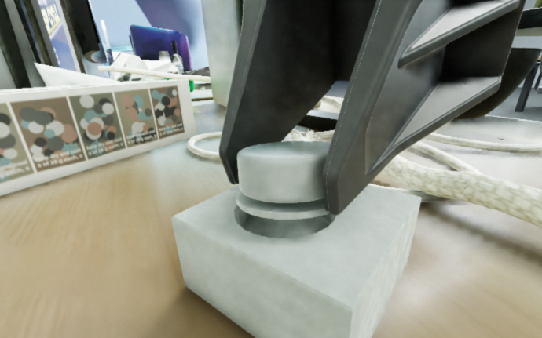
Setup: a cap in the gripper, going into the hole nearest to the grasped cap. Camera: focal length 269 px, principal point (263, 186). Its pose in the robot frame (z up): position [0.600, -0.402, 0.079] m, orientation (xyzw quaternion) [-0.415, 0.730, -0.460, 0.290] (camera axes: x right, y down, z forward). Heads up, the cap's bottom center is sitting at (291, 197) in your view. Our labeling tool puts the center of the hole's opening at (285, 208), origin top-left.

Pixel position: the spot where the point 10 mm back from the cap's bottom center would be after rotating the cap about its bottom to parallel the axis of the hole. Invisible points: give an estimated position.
(291, 164)
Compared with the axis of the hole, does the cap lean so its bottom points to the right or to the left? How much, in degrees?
1 degree right
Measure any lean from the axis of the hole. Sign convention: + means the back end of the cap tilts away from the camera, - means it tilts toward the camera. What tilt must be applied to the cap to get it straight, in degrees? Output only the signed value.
-7
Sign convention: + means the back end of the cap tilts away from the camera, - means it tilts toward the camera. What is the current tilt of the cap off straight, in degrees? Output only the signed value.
+7
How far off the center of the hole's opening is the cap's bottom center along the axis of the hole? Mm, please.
5.9 mm
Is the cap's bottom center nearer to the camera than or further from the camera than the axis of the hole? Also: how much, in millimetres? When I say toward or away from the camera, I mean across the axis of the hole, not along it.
4.5 mm nearer
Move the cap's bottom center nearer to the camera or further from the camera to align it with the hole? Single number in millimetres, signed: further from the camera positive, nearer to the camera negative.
4.5
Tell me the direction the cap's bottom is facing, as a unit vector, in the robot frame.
[-0.11, 0.05, -0.99]
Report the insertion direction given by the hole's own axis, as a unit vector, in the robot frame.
[0.00, 0.00, -1.00]
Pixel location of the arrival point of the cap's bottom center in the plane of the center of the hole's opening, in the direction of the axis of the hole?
(291, 215)
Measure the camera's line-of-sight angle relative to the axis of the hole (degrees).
61
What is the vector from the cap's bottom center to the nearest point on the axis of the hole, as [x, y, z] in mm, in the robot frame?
[4.8, -1.1, 0.0]
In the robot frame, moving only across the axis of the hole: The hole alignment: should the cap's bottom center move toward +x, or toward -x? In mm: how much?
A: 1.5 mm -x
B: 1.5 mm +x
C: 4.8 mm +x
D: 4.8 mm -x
C
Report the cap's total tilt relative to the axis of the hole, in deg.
7
